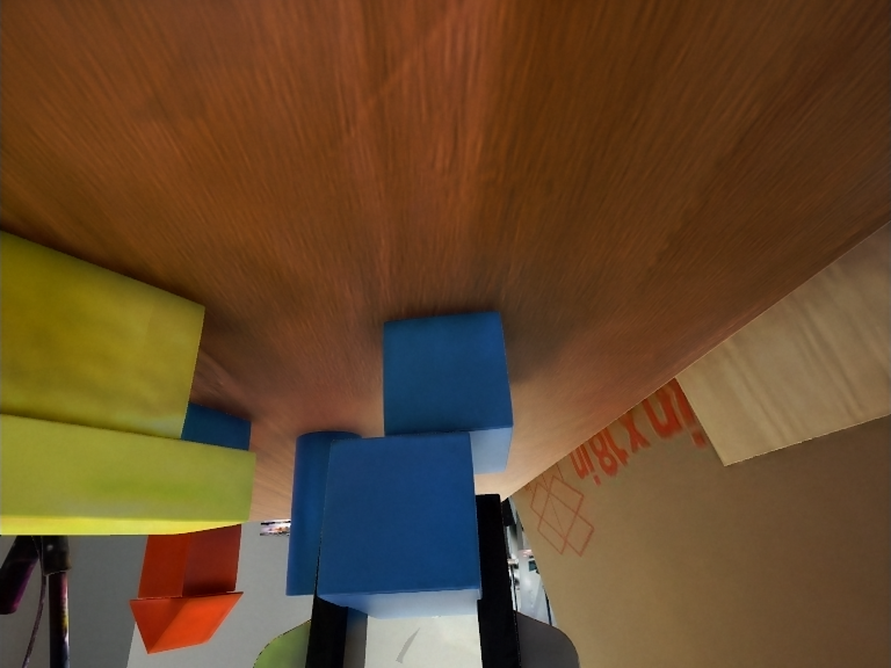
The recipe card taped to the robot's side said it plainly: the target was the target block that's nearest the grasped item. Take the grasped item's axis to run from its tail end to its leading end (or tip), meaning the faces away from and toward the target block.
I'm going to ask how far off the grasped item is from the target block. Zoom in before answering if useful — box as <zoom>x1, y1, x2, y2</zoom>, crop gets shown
<zoom>140, 198, 610, 668</zoom>
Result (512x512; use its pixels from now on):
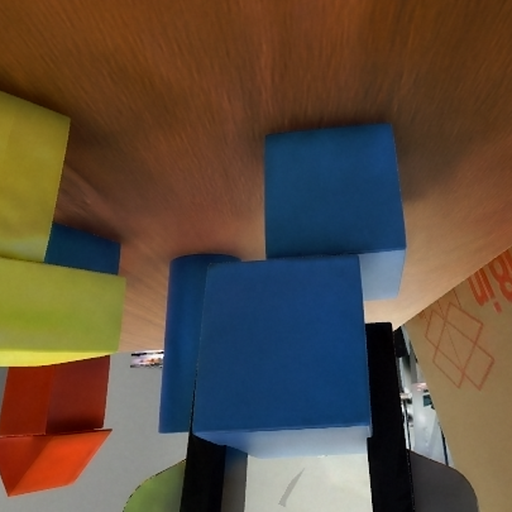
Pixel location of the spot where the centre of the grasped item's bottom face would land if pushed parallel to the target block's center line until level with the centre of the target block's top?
[300, 283]
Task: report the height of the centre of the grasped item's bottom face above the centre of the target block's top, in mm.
5 mm
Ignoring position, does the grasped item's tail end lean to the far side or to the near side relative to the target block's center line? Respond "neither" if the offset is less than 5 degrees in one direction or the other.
near side
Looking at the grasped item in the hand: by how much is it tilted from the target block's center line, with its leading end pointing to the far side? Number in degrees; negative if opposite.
9
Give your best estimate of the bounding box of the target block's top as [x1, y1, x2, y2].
[262, 248, 409, 306]
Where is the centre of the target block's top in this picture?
[344, 283]
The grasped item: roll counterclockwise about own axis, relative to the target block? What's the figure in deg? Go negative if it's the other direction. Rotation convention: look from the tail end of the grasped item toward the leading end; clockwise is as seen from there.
-1
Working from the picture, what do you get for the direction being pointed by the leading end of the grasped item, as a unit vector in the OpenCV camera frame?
[-0.04, -0.83, 0.56]
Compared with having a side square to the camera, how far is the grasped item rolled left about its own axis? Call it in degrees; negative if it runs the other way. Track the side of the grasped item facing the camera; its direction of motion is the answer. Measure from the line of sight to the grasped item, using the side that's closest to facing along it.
7
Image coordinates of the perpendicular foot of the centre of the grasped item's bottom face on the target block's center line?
[346, 305]
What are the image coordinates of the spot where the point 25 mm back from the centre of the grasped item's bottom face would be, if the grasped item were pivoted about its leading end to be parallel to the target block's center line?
[305, 425]
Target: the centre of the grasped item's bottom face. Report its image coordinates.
[301, 305]
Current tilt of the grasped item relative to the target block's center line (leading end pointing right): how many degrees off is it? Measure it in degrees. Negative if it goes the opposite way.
1
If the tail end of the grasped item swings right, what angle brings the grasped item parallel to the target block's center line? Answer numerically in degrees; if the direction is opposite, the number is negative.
1
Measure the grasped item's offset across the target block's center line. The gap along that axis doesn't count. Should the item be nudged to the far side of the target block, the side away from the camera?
Yes
